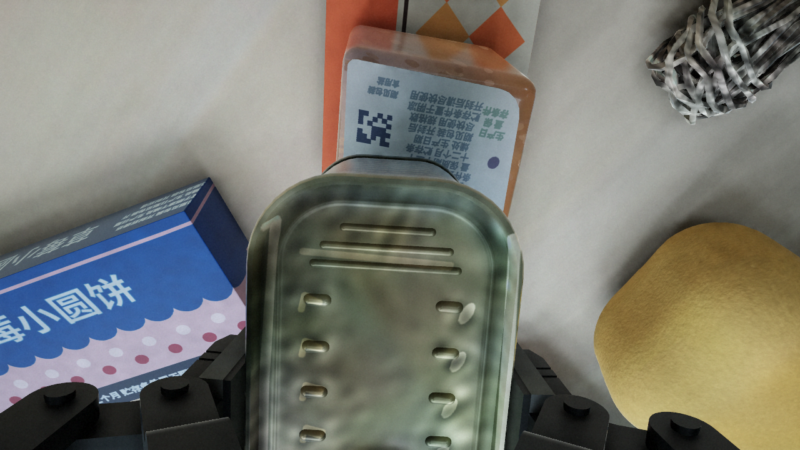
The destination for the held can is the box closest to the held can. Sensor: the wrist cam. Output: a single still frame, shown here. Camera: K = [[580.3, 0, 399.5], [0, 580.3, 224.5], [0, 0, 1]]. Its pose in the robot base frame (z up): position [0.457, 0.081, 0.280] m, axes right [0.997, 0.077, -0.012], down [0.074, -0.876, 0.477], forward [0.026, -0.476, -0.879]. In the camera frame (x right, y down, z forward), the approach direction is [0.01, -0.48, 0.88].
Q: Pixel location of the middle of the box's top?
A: [414, 190]
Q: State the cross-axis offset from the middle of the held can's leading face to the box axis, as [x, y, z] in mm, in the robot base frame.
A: [11.3, 1.1, 0.0]
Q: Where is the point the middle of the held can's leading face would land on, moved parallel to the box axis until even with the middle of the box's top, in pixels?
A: [390, 190]
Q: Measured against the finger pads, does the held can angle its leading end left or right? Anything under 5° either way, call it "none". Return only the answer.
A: none
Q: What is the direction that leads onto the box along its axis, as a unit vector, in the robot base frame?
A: [0.00, 0.00, -1.00]
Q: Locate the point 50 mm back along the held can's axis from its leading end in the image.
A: [380, 352]
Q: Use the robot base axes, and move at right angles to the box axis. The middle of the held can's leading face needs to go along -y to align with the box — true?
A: no
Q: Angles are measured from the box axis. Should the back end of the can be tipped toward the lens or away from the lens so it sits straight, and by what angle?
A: Away from the lens, 17.2°
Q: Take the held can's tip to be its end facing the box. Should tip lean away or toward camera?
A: toward
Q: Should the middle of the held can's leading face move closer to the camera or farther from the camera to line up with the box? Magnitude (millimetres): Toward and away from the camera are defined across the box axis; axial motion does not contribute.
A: closer, 0.4 mm
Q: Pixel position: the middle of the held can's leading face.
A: [383, 293]
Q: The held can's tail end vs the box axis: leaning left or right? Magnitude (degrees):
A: right, 0.9°
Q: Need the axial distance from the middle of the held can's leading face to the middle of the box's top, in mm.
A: 85.0 mm
